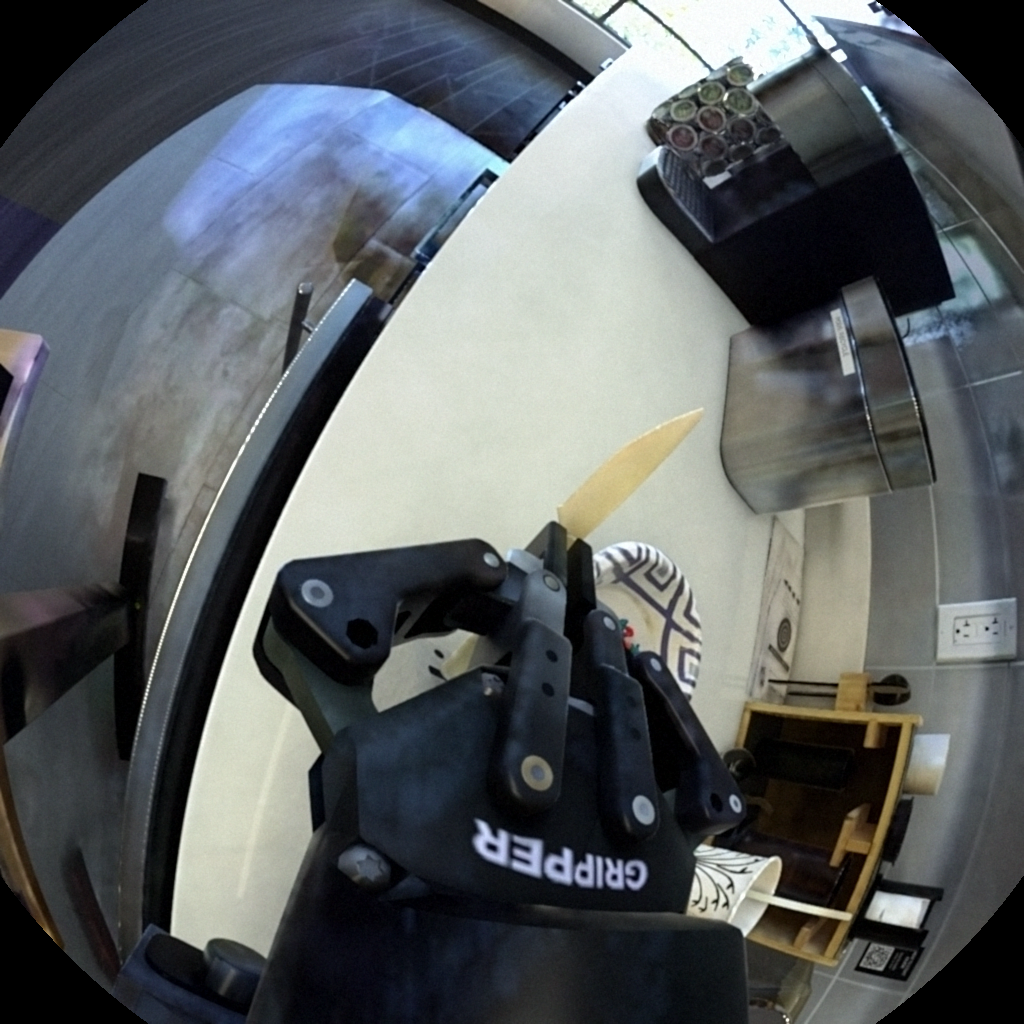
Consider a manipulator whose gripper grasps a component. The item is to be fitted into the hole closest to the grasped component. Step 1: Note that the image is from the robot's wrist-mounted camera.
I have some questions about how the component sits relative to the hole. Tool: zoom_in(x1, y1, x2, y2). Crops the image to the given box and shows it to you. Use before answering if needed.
zoom_in(390, 630, 490, 730)
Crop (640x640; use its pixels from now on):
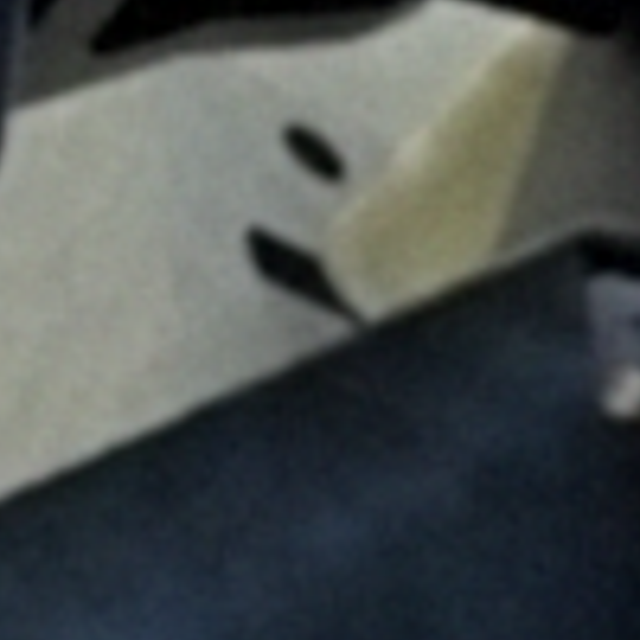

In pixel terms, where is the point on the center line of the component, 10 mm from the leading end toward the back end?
(455, 226)

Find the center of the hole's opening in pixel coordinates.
(331, 287)

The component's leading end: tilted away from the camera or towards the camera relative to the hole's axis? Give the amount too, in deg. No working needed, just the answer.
5 deg away

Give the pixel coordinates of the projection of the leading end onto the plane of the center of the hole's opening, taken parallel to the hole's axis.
(349, 340)

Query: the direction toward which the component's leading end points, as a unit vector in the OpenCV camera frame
[-0.61, 0.76, 0.22]

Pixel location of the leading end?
(373, 316)

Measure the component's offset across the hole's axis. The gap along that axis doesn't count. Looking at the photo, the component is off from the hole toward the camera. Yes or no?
Yes

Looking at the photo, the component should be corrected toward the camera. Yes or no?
No

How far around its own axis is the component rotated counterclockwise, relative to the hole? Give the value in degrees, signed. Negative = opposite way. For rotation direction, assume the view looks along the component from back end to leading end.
-19

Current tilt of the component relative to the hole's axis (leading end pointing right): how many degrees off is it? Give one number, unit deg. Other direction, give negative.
1

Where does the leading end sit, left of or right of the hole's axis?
Right

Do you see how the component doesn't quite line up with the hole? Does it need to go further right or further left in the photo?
It needs to go further left.
